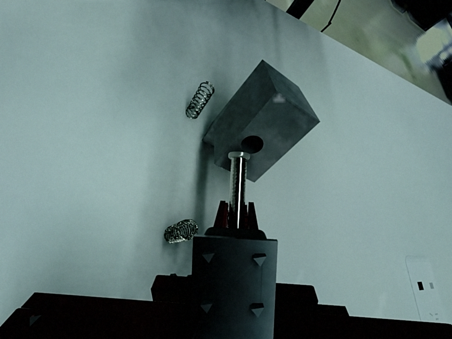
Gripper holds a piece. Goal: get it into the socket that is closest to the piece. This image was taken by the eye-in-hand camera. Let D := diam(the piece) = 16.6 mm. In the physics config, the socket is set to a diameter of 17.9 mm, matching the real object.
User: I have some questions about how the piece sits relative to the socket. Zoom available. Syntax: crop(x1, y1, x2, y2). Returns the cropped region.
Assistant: crop(150, 100, 280, 230)
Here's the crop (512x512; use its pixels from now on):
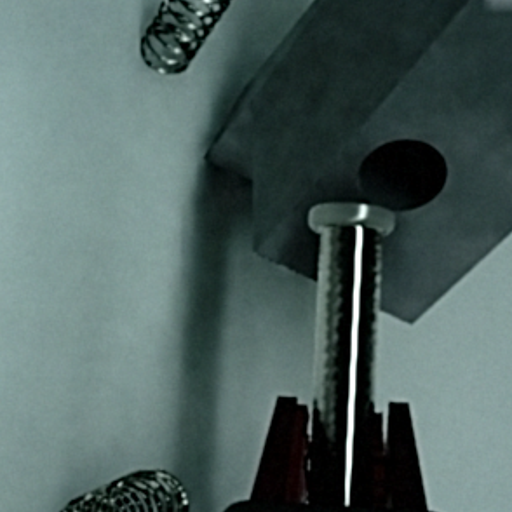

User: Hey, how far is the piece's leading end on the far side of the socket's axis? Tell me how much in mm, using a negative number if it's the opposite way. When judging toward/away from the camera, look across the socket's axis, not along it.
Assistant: 0.5

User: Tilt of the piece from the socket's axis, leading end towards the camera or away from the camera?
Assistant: towards

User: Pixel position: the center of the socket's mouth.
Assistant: [401, 177]

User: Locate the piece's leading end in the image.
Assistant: [352, 211]

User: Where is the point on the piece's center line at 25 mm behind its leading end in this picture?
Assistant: [346, 339]

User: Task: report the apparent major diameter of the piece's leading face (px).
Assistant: 85

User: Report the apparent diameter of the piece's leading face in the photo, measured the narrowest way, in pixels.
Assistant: 19

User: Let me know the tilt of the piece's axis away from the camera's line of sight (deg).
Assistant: 77

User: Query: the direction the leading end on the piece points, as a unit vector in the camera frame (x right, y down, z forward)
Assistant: [0.05, -0.99, 0.16]

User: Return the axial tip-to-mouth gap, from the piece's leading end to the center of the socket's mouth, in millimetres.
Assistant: 7.4

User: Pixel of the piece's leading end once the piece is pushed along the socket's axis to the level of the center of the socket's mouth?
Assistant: [349, 187]
